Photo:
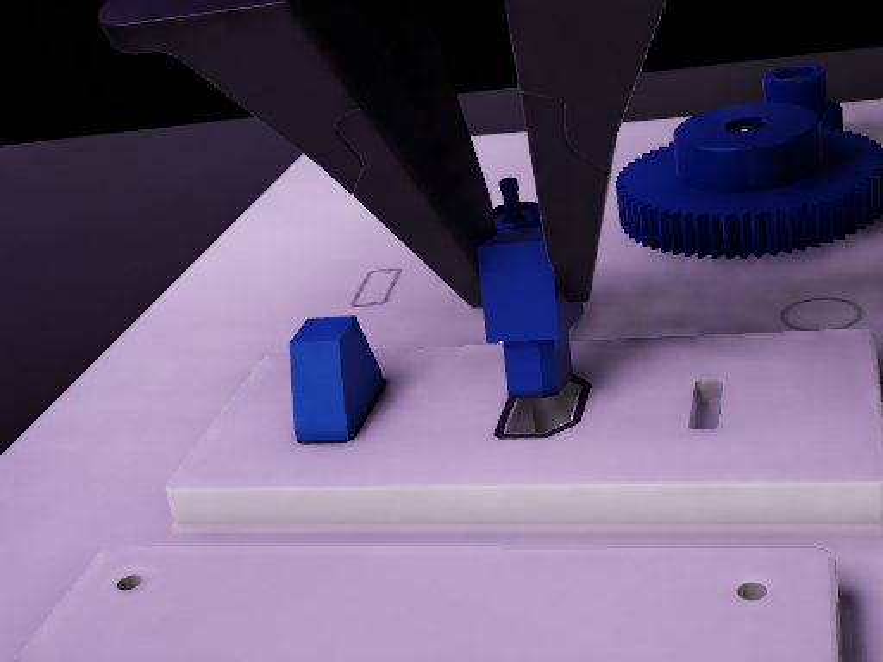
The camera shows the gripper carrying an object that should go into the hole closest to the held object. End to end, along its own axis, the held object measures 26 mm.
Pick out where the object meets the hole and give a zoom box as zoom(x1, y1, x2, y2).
zoom(410, 190, 700, 480)
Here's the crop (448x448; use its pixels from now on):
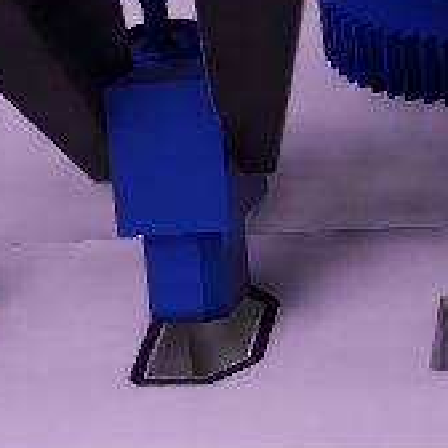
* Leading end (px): x=204, y=304
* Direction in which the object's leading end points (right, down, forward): [0.11, 0.98, 0.18]
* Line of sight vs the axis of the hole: 61.3°
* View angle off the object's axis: 76.9°
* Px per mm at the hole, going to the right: 9.1
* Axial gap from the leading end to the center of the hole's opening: 3 mm
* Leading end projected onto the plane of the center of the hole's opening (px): x=208, y=331
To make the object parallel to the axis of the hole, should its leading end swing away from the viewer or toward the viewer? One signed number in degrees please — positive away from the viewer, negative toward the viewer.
14.8
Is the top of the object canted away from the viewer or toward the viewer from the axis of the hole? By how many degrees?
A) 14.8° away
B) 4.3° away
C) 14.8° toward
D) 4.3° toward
A
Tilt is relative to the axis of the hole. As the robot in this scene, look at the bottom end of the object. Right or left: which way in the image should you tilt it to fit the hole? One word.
right
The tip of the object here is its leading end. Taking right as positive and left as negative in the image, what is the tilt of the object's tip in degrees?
-3.2°
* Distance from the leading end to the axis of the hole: 0 mm
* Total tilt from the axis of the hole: 15.1°
